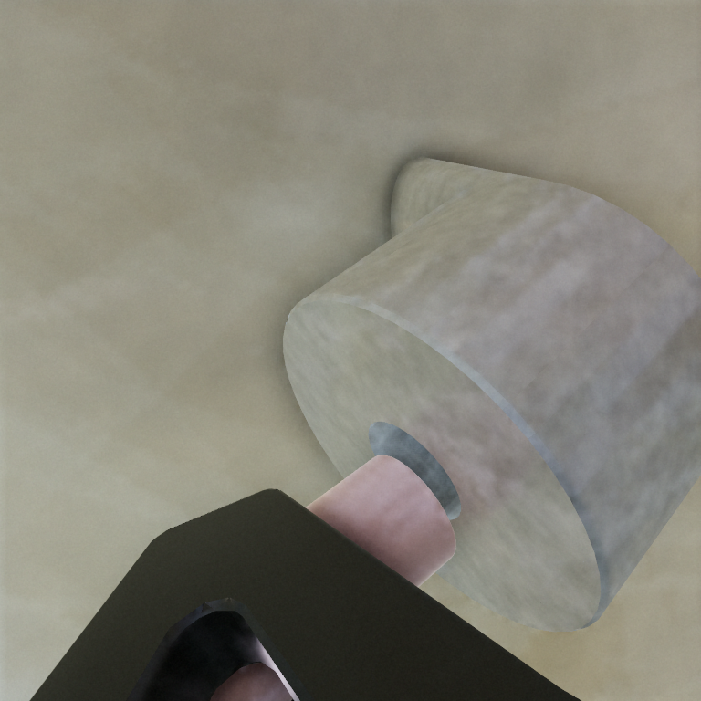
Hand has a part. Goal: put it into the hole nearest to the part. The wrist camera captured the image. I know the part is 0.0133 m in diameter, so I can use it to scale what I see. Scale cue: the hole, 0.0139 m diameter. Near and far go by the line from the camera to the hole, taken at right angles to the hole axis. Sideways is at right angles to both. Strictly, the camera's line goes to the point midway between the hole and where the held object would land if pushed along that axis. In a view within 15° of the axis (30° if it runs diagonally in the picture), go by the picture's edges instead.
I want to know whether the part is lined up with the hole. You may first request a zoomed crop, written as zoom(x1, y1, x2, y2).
zoom(320, 380, 560, 620)
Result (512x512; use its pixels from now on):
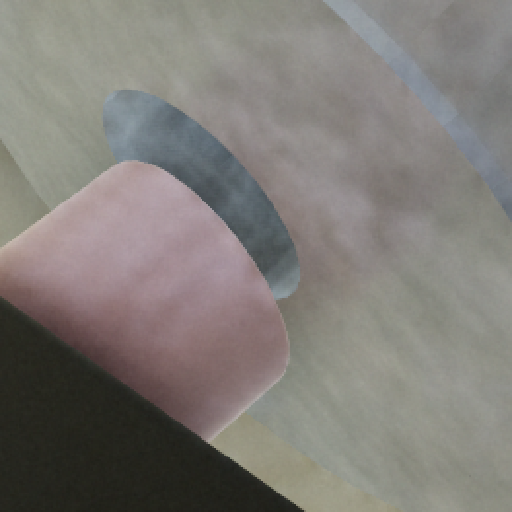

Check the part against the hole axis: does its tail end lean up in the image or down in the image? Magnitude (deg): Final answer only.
5° up

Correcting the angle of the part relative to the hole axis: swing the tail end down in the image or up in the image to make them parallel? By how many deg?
5° down
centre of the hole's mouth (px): (195, 194)
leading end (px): (201, 264)
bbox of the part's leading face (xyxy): [117, 154, 296, 374]
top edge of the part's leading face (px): (120, 161)
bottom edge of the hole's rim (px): (290, 295)
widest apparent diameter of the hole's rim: 269 px
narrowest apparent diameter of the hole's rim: 100 px
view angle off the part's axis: 70°
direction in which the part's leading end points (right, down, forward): [0.78, -0.48, 0.40]
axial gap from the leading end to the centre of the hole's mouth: 2 mm
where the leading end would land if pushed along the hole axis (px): (232, 232)
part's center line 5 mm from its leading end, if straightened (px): (133, 330)
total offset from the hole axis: 3 mm
